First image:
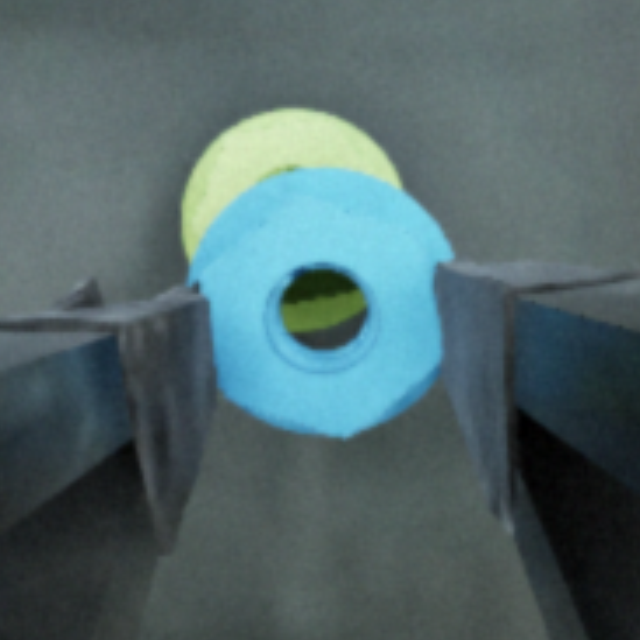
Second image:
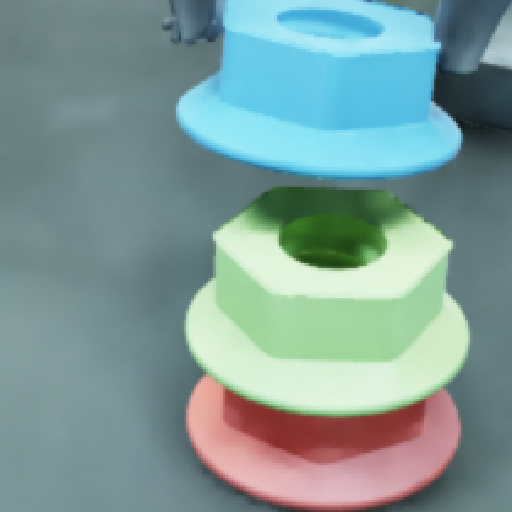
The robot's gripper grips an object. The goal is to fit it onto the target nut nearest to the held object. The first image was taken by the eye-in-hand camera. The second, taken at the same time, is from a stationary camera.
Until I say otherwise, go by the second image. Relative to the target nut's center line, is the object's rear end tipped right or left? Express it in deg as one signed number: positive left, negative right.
-3
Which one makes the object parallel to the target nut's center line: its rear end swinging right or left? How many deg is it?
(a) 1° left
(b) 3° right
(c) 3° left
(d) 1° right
c
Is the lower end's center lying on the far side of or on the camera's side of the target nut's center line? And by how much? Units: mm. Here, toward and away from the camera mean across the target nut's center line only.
12.8 mm to the far side
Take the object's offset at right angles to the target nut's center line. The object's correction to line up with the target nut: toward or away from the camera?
Toward
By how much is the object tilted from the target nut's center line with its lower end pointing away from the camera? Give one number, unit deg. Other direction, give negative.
-7
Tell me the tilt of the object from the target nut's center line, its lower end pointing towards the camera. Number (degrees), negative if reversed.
7
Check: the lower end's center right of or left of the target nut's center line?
Left
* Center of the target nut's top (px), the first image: (292, 211)
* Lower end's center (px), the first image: (323, 302)
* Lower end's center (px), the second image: (318, 130)
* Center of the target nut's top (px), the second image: (332, 238)
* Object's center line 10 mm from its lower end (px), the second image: (327, 48)
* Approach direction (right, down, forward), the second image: [-0.05, 0.83, 0.56]
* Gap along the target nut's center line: 7.5 mm
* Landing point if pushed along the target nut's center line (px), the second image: (315, 185)
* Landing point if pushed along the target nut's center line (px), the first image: (322, 302)
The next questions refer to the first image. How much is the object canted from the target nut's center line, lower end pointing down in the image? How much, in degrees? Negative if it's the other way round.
-8
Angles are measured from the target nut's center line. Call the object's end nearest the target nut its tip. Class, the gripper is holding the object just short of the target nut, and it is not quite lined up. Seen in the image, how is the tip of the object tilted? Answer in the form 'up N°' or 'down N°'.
up 8°
